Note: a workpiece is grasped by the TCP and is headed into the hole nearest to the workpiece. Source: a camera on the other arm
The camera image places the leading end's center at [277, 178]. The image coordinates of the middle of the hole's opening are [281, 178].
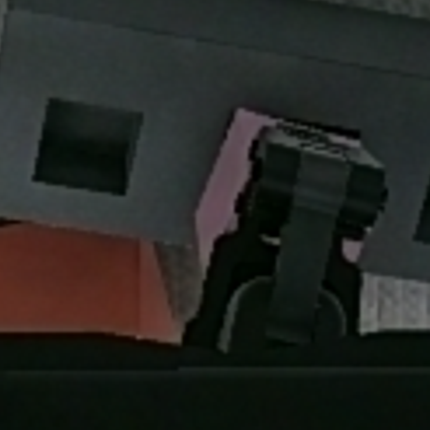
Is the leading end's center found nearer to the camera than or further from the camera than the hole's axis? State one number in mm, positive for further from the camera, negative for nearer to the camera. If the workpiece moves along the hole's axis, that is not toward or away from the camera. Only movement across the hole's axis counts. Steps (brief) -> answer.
Leading end at [277, 178], hole at [281, 178]
Gap along the axis ≈ 8.0 mm
Pushed straight in, it lands at [274, 163]
Its miss has a component of 15.8 px nearer to the camera
Scale that way ≈ 3.16 px/mm
Offset = 15.8 / 3.16 = 5.0 mm
Answer: -5.0
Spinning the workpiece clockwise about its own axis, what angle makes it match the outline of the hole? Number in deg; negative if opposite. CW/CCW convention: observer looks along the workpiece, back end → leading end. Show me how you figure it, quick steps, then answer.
Across its leading end, its midline runs from [215, 161] to [338, 195]
Matched to the hole, that would run from [213, 168] to [340, 189]
So it's rolled about 7° clockwise
Answer: -7
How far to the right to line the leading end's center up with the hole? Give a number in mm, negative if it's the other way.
1.1
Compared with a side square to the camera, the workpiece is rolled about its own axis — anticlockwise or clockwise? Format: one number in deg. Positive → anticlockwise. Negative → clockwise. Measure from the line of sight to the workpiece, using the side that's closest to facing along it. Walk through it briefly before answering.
Across its leading end, its midline runs from [215, 161] to [338, 195]
Square to the camera, that would run from [212, 186] to [341, 170]
So it's rolled about 26° clockwise
Answer: -26
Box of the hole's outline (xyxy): [201, 109, 361, 245]
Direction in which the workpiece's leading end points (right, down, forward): [-0.05, -0.32, 0.95]
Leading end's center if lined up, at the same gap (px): [283, 193]
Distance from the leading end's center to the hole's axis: 5.1 mm
